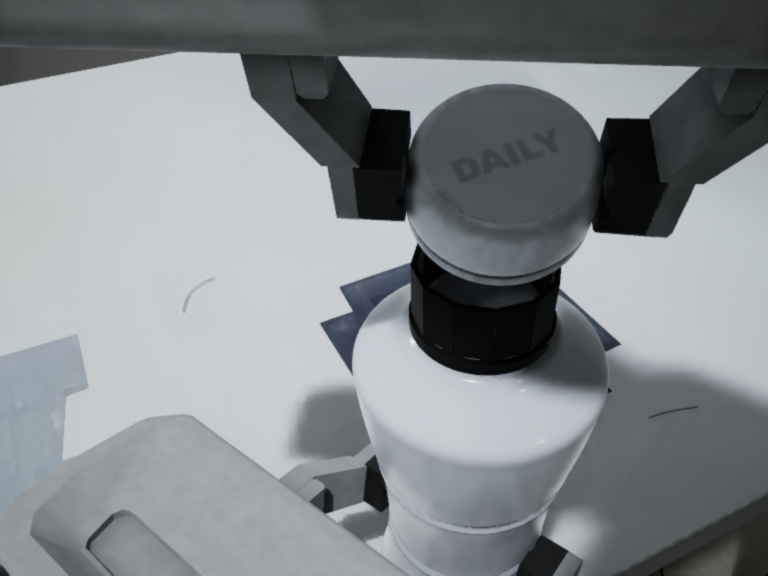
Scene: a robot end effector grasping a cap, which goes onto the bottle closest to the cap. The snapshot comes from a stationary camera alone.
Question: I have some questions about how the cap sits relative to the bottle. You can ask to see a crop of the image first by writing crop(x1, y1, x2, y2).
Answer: crop(330, 60, 670, 400)
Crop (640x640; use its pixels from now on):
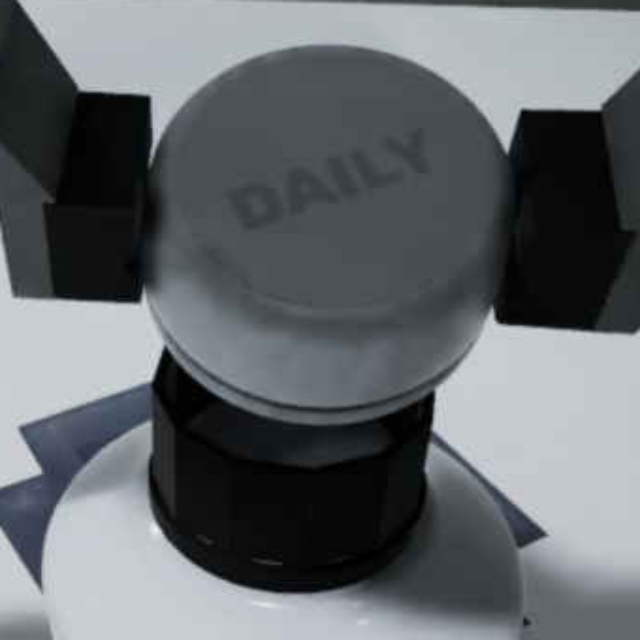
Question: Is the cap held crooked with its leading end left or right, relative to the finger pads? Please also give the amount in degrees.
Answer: 0 deg
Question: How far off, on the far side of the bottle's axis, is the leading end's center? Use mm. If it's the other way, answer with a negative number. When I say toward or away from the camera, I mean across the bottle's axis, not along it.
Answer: 4.6
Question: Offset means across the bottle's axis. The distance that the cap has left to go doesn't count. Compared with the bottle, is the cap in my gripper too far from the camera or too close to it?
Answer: It's too far from the camera.
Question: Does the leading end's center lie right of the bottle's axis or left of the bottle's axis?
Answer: Right
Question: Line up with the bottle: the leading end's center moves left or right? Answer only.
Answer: Left
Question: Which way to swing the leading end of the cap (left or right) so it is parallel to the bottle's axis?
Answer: Right
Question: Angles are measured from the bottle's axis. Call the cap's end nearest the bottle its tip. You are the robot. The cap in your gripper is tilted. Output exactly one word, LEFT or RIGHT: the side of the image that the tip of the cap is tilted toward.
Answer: LEFT
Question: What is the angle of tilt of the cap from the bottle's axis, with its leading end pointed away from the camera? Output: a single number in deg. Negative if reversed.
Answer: 23
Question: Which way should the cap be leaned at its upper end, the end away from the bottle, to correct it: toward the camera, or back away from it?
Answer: Back away from it
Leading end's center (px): (314, 273)
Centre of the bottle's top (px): (293, 378)
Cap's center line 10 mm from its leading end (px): (322, 223)
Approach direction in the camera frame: [0.04, 0.75, 0.66]
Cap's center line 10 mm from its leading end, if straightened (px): (321, 198)
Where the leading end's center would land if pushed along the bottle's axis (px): (306, 356)
